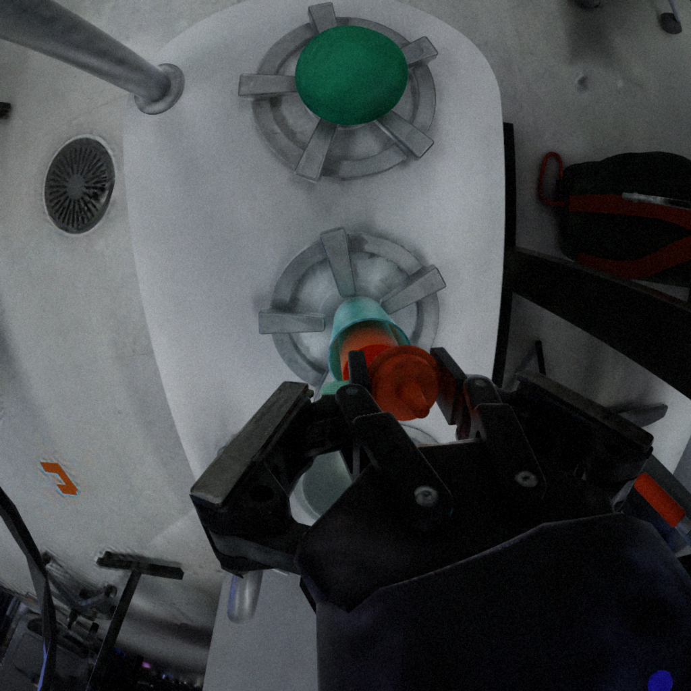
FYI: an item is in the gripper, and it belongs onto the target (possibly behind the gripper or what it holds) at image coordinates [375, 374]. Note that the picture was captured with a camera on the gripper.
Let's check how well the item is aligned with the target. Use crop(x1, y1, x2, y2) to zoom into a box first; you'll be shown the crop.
crop(290, 300, 470, 480)
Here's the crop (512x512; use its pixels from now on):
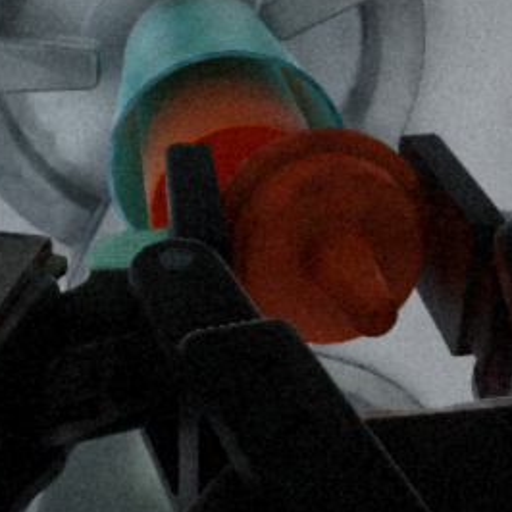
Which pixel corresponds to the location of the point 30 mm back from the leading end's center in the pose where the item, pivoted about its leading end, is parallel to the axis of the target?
[361, 343]
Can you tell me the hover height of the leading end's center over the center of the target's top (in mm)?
27.3 mm
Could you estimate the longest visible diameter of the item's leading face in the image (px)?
225 px
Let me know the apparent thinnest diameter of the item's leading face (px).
200 px
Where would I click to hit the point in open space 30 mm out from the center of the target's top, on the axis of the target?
[266, 296]
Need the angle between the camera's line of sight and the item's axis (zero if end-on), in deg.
26 degrees
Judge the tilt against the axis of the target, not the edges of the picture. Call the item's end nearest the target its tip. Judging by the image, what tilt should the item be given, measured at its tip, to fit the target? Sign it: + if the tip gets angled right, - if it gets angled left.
6°
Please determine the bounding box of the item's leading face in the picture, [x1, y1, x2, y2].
[207, 126, 424, 336]
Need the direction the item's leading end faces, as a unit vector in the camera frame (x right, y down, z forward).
[-0.11, -0.26, 0.96]
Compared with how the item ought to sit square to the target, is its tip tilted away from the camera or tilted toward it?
Away from the camera
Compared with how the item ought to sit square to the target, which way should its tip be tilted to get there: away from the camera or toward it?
Toward it
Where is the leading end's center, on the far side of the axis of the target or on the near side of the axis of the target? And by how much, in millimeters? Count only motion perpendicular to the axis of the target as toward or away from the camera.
Near side, 6.2 mm
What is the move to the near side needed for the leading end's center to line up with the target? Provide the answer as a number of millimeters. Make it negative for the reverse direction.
-6.2
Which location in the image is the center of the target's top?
[243, 210]
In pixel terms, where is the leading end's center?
[318, 235]
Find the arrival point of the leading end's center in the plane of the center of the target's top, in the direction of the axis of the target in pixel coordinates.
[290, 163]
